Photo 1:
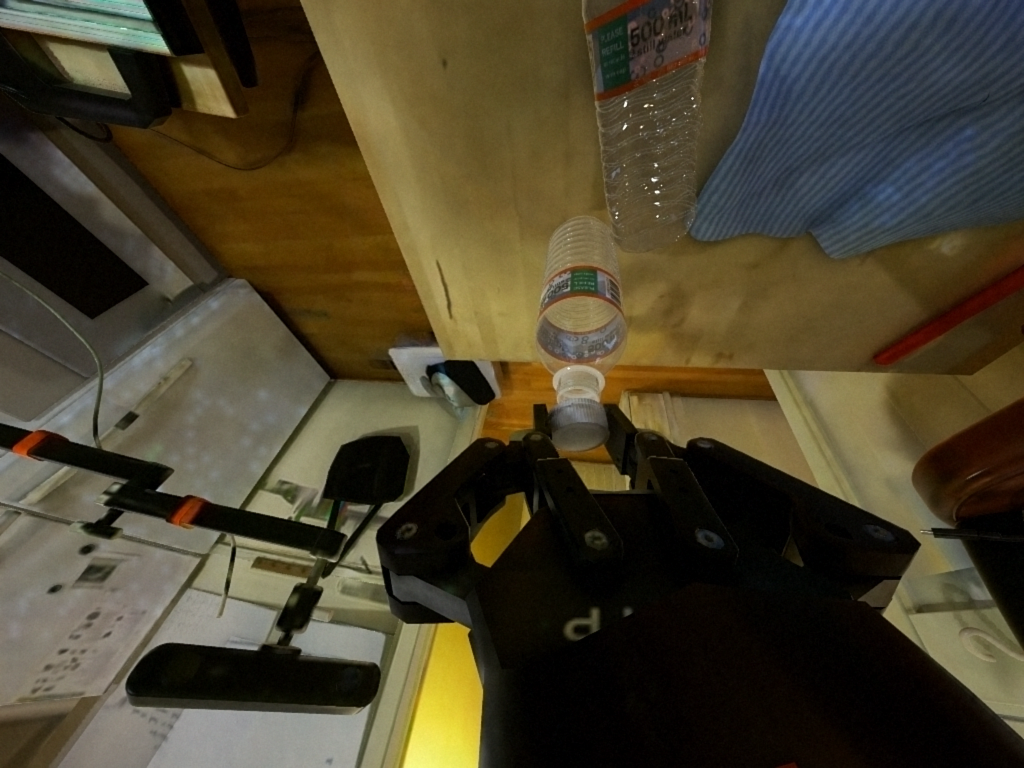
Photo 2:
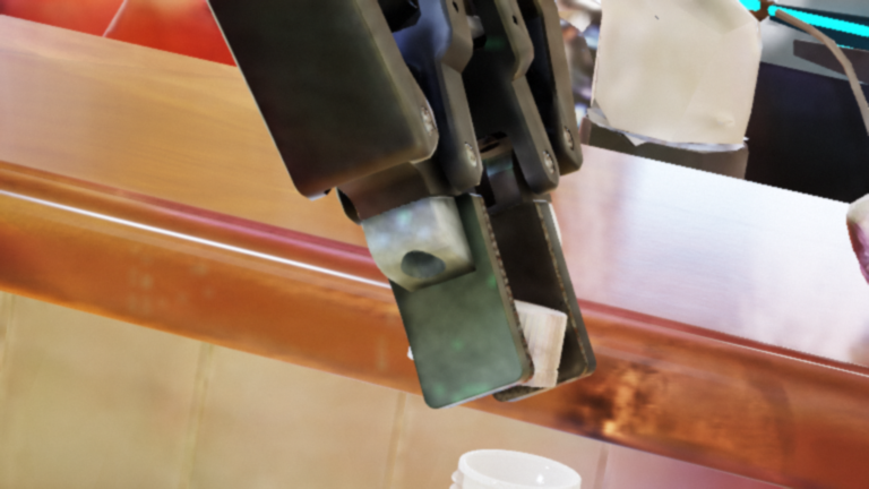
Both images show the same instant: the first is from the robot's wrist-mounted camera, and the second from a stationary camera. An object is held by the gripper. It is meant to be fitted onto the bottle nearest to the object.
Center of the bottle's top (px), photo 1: (577, 400)
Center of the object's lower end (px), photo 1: (575, 415)
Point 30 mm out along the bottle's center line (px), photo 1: (576, 445)
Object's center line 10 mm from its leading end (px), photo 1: (578, 430)
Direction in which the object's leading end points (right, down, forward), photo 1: [0.00, -0.75, 0.66]
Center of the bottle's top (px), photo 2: (520, 469)
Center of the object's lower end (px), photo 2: (481, 371)
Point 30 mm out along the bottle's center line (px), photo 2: (546, 326)
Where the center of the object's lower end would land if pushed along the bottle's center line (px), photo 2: (466, 457)
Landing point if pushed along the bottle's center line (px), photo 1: (576, 389)

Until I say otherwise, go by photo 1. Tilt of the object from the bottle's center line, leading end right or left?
Left

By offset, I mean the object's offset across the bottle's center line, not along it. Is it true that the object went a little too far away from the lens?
No

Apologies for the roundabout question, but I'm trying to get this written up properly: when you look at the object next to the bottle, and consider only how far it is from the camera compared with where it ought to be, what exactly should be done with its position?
Move it farther from the camera

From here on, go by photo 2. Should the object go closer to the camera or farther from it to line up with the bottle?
Closer

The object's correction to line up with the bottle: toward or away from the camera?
Toward
